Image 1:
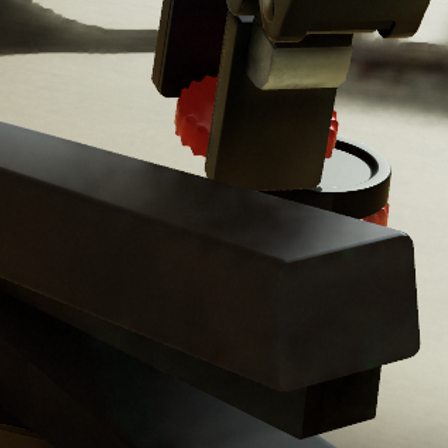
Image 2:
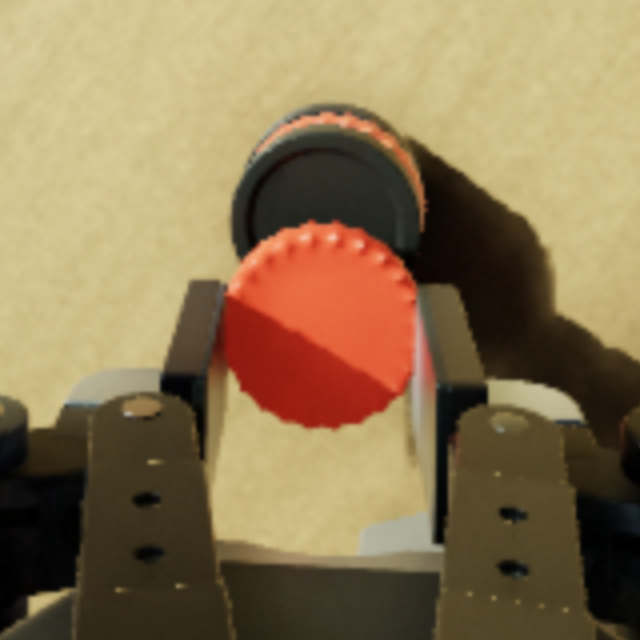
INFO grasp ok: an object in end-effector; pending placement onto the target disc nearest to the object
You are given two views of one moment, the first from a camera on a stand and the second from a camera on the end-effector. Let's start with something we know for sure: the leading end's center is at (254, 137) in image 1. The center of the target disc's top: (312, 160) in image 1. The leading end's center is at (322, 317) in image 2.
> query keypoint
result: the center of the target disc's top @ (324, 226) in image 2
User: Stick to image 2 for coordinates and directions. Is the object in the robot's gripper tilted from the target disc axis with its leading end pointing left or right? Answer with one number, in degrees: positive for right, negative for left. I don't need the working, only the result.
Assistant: -7

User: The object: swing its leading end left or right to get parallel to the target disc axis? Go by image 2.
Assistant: Right

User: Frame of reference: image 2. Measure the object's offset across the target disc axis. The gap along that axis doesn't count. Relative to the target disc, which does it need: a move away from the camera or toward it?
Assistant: toward

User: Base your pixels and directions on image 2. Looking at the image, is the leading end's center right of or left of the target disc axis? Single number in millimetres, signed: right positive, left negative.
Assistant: 4

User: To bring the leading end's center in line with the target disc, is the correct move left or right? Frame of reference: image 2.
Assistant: Left
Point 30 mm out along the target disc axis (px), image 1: (327, 19)
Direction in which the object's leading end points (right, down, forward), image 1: [-0.15, 0.85, 0.50]
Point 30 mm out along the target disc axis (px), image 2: (300, 295)
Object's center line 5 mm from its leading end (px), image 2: (322, 330)
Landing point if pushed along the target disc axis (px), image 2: (326, 303)
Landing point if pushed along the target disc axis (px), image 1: (251, 164)

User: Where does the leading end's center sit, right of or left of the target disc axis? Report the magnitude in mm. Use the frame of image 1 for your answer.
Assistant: Left, 12 mm

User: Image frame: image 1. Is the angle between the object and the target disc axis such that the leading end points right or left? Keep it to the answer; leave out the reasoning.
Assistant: Left
